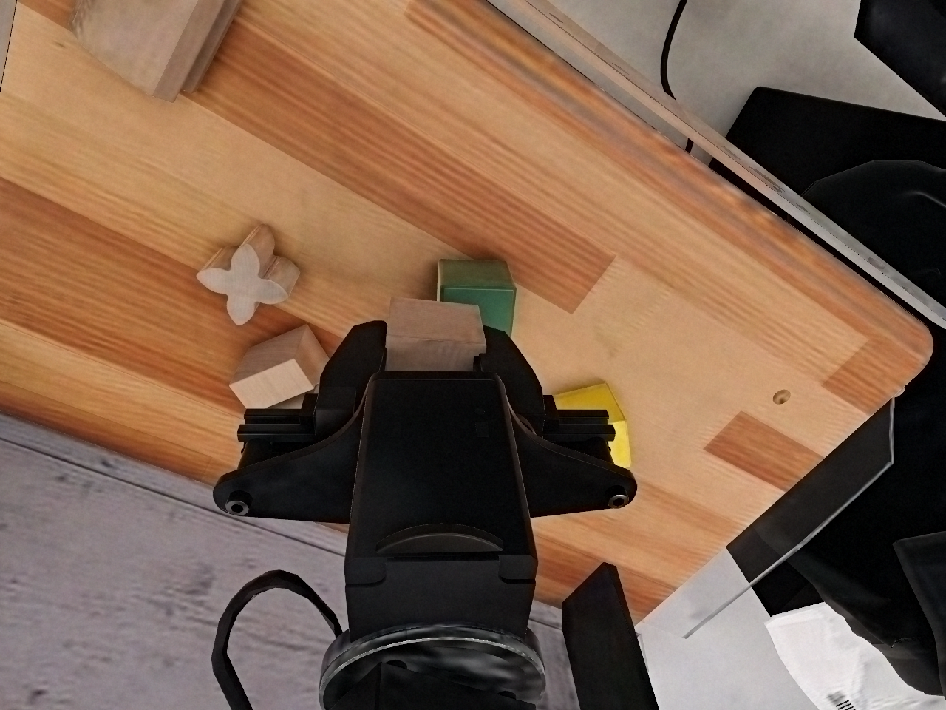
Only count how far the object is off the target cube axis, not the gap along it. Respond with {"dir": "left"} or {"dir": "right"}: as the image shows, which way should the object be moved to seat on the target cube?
{"dir": "right"}
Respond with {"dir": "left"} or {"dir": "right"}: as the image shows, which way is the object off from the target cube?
{"dir": "left"}
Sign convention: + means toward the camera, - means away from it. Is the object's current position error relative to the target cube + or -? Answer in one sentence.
The error is +.
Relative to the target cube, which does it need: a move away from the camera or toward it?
away
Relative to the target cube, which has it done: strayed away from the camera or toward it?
toward
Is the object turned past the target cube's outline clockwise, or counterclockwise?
clockwise
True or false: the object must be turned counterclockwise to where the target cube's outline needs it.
True
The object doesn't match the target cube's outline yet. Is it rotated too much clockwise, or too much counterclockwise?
It's rotated too much clockwise.
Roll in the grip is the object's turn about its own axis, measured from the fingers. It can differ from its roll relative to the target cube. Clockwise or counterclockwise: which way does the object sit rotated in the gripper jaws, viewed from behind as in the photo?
Clockwise
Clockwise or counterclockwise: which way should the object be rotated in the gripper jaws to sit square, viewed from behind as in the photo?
Counterclockwise
